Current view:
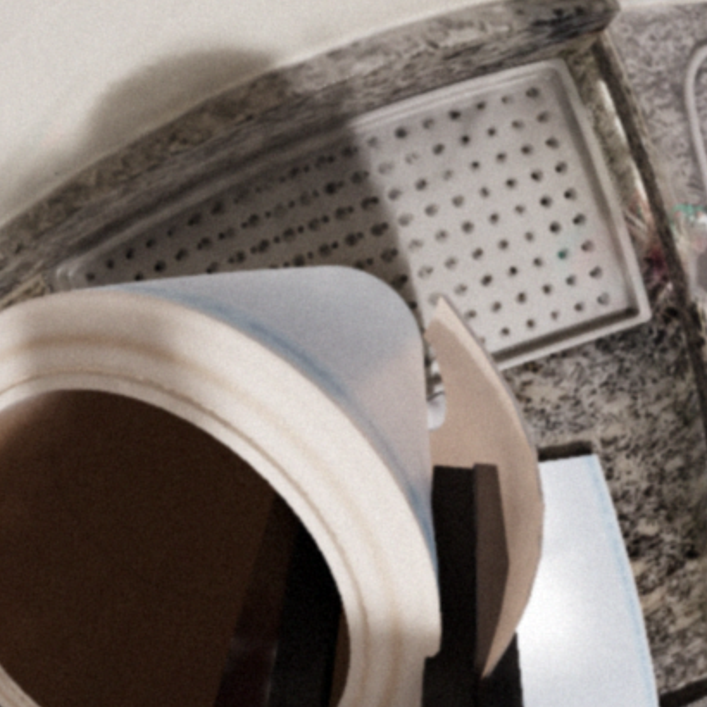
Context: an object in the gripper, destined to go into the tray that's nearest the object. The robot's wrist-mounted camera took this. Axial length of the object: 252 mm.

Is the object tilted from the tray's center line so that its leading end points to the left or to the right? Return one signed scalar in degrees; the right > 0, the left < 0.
1
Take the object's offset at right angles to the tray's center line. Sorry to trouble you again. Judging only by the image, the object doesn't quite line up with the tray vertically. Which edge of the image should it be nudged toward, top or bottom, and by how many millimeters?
Top, 46.5 mm
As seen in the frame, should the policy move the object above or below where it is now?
Above
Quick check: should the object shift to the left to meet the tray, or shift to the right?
It should shift to the left.
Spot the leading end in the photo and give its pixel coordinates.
x=331, y=360
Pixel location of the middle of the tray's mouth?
x=329, y=278
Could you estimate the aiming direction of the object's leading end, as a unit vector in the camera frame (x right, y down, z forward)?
[0.02, -0.30, 0.95]
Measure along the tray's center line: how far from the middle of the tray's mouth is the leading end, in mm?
Unclear when looking along the axis: roughly 3 to 38 mm. A side view would settle it.
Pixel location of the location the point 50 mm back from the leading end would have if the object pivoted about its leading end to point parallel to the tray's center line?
x=317, y=375
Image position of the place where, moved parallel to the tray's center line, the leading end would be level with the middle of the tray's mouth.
x=336, y=355
